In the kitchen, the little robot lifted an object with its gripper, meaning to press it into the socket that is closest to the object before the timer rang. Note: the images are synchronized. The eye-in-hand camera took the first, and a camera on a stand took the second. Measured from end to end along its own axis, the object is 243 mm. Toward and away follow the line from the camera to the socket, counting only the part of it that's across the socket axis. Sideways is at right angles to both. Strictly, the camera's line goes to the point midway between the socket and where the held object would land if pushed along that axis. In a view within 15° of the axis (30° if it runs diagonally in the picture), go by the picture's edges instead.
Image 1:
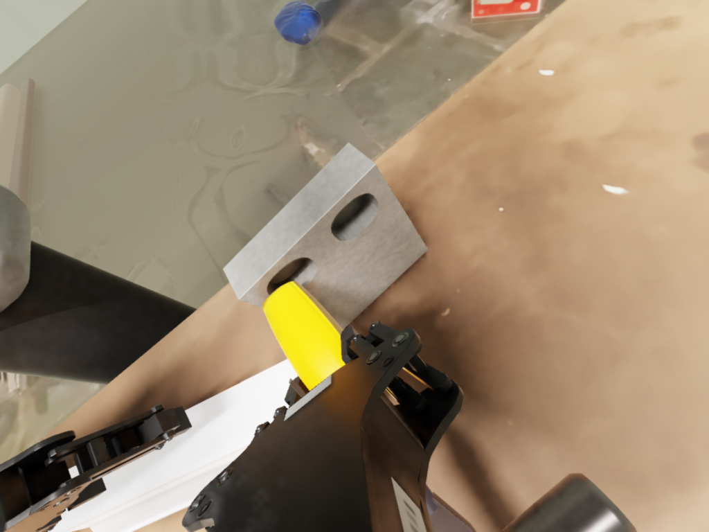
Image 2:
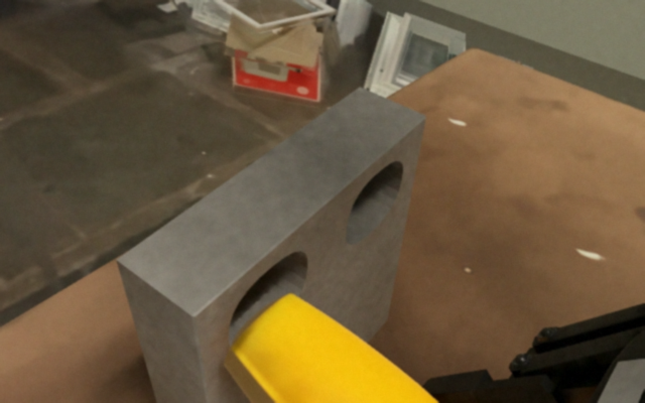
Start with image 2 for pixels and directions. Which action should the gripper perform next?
Swing the object's back end 7° up in the image and 11° toward the camera, pivoting on its leading end. Move the object 7.3 mm up in the image and 8.2 mm away from the camera. Then slide it straight in.
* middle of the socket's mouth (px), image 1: [292, 279]
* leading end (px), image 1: [278, 292]
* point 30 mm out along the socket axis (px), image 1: [317, 315]
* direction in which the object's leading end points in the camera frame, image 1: [-0.61, -0.71, 0.35]
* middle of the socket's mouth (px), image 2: [270, 301]
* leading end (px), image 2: [251, 322]
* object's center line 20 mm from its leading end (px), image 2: [309, 375]
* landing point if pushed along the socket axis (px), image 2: [243, 316]
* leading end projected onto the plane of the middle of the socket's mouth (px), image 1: [276, 289]
